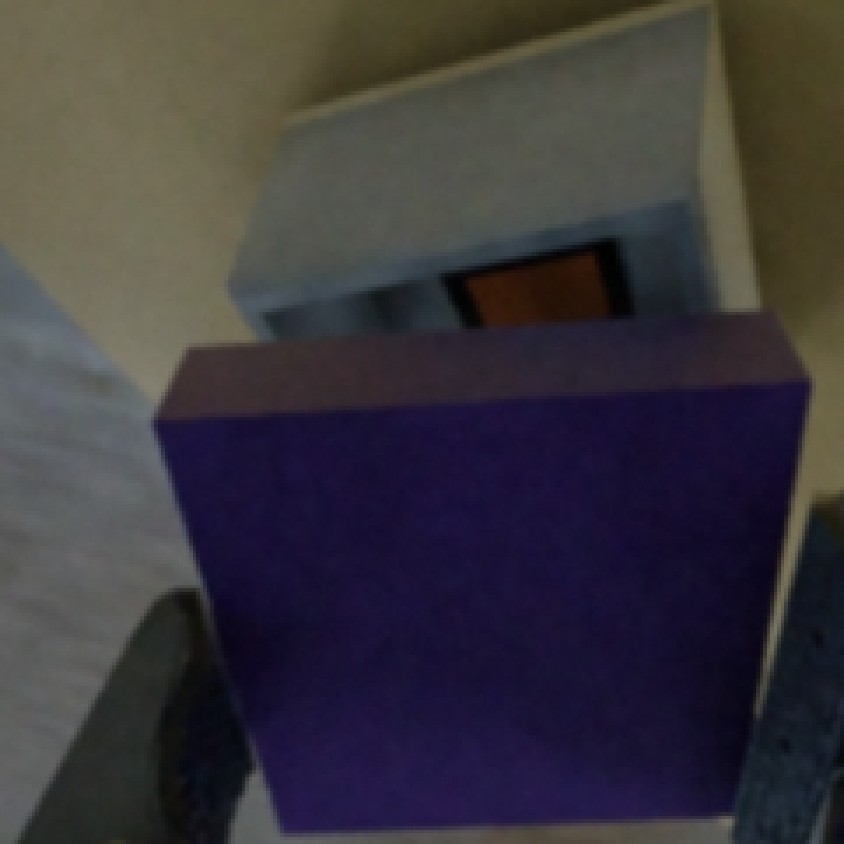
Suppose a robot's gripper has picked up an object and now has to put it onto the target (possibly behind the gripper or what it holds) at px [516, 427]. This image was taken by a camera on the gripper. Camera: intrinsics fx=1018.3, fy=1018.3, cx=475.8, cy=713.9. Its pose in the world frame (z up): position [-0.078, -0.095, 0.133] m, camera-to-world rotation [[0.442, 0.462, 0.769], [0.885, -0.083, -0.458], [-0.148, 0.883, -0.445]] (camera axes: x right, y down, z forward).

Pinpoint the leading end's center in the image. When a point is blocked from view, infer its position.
(493, 568)

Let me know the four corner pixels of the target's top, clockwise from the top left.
(221, 296), (695, 189), (762, 536), (409, 570)

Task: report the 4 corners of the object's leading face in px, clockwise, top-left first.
(185, 345), (777, 307), (718, 732), (296, 750)

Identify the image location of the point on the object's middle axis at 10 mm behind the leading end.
(494, 615)

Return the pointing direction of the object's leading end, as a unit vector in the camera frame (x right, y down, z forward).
[0.01, -0.69, 0.72]

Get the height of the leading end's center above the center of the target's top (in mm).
18.0

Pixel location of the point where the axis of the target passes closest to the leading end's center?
(498, 534)

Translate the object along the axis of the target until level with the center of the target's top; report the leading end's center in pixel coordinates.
(511, 465)

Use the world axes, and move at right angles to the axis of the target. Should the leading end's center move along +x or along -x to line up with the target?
-x

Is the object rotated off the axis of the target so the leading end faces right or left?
Left

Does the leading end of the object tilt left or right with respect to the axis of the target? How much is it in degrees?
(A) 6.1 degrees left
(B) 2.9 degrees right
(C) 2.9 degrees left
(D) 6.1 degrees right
A

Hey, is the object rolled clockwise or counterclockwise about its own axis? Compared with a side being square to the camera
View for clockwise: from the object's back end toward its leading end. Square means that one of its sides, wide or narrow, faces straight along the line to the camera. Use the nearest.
Counterclockwise

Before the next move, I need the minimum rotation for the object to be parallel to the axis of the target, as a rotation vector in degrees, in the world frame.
[16, 14, 0]

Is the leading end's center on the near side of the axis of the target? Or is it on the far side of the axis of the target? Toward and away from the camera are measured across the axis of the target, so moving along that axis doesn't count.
Far side

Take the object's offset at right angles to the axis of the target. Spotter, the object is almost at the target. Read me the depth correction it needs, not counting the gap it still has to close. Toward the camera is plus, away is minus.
+7.6 mm

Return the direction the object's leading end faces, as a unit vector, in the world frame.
[0.23, -0.27, -0.93]

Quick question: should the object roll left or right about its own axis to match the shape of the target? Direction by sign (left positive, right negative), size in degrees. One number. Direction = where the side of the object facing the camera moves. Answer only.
15.1

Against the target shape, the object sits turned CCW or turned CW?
CW

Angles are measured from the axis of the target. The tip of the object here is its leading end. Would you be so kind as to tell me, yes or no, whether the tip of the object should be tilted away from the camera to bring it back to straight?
No

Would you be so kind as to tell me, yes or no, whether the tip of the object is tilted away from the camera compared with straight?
Yes
